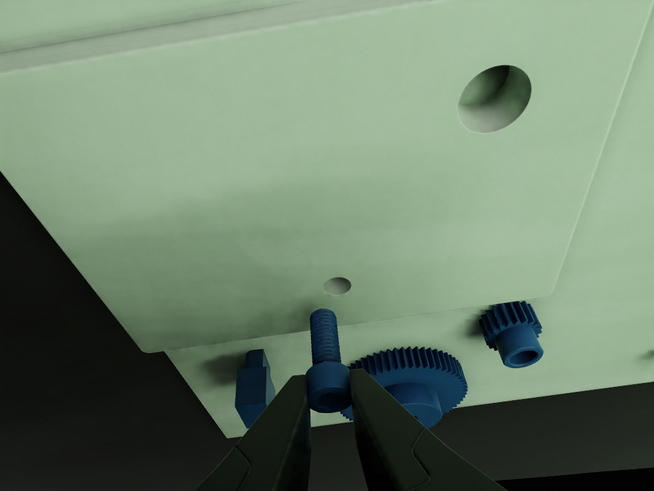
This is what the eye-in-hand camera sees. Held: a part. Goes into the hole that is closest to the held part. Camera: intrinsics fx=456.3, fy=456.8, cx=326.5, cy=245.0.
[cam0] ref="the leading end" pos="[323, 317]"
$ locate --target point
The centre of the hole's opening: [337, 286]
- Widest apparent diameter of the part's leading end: 27 px
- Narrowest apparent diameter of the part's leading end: 18 px
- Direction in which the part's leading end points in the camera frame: [-0.08, -0.64, 0.76]
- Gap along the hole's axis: 11.9 mm
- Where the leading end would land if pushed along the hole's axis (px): [320, 287]
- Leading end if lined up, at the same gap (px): [340, 316]
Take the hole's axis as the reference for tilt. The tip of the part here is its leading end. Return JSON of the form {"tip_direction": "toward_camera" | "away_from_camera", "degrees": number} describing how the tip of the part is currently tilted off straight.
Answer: {"tip_direction": "away_from_camera", "degrees": 5}
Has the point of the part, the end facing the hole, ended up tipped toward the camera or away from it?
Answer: Away from it
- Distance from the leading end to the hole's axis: 5.5 mm
